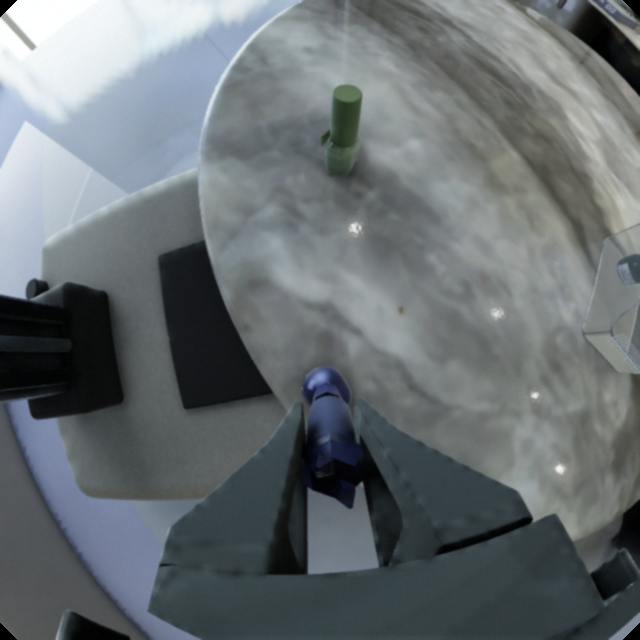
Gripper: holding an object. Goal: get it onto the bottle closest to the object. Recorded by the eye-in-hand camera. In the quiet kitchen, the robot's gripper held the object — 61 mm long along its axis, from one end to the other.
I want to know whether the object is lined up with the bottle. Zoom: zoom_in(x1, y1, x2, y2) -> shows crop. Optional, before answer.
zoom_in(280, 370, 390, 480)
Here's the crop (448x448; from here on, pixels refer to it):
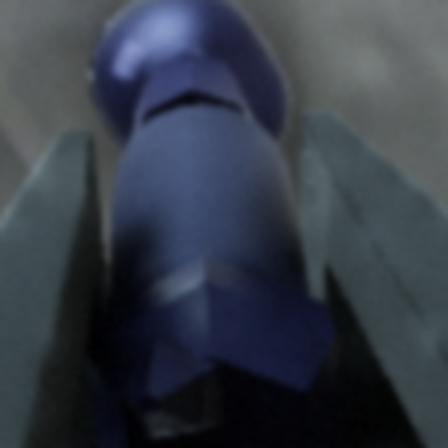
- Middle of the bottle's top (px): (196, 154)
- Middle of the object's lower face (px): (201, 185)
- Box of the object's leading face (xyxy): [114, 104, 288, 262]
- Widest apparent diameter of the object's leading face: 174 px
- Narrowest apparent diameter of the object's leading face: 158 px
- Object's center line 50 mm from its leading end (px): (216, 409)
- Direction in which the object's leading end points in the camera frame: [0.01, -0.06, 1.00]
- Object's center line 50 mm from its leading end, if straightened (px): (209, 329)
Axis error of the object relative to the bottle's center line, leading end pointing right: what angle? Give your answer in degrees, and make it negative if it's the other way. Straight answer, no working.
-1
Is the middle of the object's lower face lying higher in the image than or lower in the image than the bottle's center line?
Lower
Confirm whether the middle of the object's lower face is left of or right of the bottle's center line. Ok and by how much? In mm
Right, 1 mm
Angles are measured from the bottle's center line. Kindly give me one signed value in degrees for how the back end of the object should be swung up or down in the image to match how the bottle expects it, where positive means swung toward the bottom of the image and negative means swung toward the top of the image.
-8°
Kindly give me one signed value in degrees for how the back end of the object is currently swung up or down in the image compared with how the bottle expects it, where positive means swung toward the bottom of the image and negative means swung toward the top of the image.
+8°
